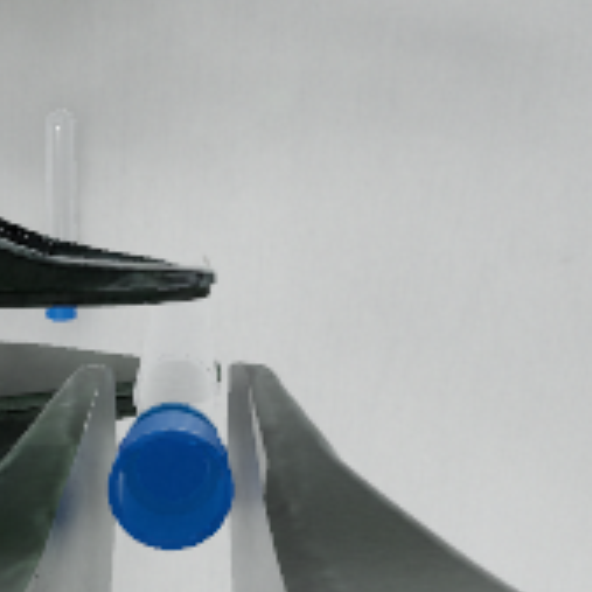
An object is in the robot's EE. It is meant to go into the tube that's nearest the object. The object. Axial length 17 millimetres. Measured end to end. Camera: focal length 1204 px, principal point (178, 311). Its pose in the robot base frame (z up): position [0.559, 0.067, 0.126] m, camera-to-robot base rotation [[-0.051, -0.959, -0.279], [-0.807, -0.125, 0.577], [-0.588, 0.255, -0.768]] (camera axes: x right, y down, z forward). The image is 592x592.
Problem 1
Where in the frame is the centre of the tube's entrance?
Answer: (176, 395)

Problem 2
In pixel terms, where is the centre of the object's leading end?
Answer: (173, 444)

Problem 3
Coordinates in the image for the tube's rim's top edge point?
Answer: (176, 356)

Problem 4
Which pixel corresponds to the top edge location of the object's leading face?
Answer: (173, 398)

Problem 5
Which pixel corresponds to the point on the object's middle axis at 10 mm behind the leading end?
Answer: (171, 471)

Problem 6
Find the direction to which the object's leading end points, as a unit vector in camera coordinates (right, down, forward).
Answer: [0.01, -0.17, 0.98]

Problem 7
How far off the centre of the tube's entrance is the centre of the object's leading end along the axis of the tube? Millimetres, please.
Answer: Hard to tell when looking along the axis: about 27 to 45 mm. A look from the side would settle it.

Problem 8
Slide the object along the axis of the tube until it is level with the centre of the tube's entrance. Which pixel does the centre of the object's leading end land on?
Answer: (176, 379)

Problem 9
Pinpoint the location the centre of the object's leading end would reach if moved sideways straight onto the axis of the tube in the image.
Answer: (172, 465)

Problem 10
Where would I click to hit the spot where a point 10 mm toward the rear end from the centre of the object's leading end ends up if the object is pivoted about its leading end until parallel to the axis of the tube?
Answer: (171, 471)

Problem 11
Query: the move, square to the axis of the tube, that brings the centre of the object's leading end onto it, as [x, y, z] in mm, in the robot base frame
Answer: [-2.4, 0.0, 0.3]

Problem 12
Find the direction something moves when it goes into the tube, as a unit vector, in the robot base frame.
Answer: [-0.11, 0.58, -0.81]

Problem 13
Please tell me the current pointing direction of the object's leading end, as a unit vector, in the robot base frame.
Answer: [-0.11, 0.58, -0.81]

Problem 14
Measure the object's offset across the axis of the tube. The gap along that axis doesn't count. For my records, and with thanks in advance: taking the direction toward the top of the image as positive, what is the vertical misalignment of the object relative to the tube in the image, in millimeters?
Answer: +2.4 mm

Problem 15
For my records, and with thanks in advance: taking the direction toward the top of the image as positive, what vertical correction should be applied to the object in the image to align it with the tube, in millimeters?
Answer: -2.4 mm
